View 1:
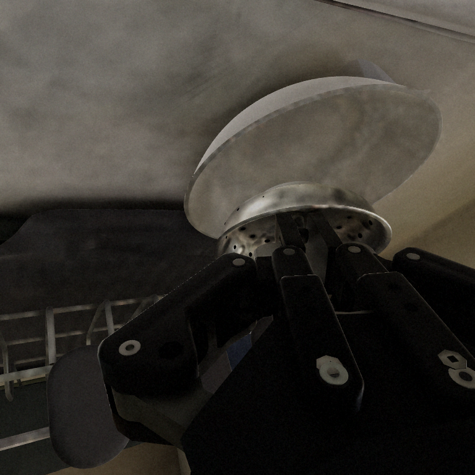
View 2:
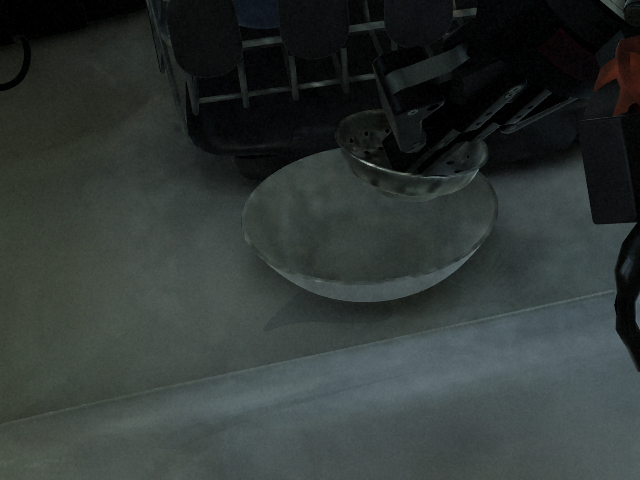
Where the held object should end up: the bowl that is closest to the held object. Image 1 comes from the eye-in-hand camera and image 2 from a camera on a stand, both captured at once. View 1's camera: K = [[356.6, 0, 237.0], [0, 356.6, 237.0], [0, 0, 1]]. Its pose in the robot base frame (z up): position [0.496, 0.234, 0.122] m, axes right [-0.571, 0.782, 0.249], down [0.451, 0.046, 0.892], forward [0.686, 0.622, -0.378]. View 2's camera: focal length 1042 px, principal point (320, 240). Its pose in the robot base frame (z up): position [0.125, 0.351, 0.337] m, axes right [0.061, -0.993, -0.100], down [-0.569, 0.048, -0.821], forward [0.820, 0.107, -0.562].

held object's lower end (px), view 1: (293, 203)
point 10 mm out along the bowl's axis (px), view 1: (315, 201)

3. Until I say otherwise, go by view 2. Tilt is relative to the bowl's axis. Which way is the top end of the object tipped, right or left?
It's tipped right.

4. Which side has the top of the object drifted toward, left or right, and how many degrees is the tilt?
Right, 12°

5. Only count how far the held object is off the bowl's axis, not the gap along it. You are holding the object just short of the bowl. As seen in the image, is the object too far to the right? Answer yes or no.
Yes

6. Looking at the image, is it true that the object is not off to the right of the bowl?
No
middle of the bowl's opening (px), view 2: (369, 207)
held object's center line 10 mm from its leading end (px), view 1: (295, 221)

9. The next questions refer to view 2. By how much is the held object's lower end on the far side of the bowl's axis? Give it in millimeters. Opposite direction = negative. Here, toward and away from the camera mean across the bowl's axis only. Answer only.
-2
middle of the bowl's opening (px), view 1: (308, 186)
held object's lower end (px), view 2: (404, 184)
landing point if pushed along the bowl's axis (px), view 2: (406, 206)

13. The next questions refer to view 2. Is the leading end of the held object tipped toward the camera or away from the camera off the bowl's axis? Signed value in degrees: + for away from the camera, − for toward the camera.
-4

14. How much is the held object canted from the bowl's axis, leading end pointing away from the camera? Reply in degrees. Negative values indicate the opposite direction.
-4
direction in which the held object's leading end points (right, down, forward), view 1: [-0.04, -0.90, 0.44]
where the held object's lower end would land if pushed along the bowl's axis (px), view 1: (284, 179)
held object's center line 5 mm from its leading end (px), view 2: (406, 176)
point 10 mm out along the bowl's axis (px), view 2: (368, 191)
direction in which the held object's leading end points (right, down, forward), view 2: [-0.11, 0.86, 0.50]

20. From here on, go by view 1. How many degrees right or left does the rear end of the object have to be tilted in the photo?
11° right.

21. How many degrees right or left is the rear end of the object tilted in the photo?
11° left.
